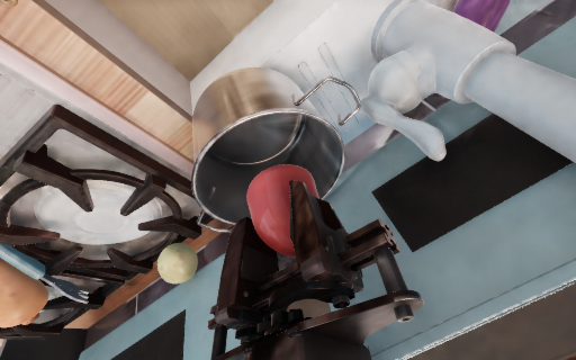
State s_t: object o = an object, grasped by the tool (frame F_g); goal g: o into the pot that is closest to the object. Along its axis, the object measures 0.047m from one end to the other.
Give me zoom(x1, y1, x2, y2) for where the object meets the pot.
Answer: zoom(90, 0, 370, 280)
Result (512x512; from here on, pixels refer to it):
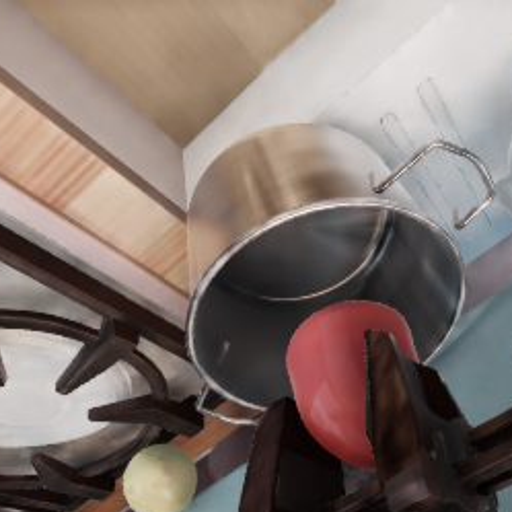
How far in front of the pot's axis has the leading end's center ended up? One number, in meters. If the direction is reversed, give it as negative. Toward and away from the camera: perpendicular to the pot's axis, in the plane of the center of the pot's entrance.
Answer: -0.0044
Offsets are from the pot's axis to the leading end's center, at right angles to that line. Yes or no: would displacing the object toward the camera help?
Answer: Yes
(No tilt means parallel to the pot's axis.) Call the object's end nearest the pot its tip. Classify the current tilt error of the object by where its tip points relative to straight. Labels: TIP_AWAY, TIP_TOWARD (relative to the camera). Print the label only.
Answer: TIP_TOWARD
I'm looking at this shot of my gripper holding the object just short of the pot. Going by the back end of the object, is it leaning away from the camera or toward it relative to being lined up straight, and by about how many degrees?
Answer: Away from the camera, 3.7°
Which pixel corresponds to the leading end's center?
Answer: (343, 341)
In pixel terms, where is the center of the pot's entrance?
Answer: (336, 328)
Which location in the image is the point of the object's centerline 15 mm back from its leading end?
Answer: (356, 377)
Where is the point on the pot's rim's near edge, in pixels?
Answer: (293, 219)
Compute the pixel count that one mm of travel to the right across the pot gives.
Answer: 3.0
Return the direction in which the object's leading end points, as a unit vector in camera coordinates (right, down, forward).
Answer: [-0.30, -0.73, 0.62]
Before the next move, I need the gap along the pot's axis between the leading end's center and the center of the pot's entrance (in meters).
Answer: 0.0025
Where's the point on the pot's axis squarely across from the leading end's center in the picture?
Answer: (338, 334)
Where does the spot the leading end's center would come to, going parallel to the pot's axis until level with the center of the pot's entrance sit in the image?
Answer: (341, 336)
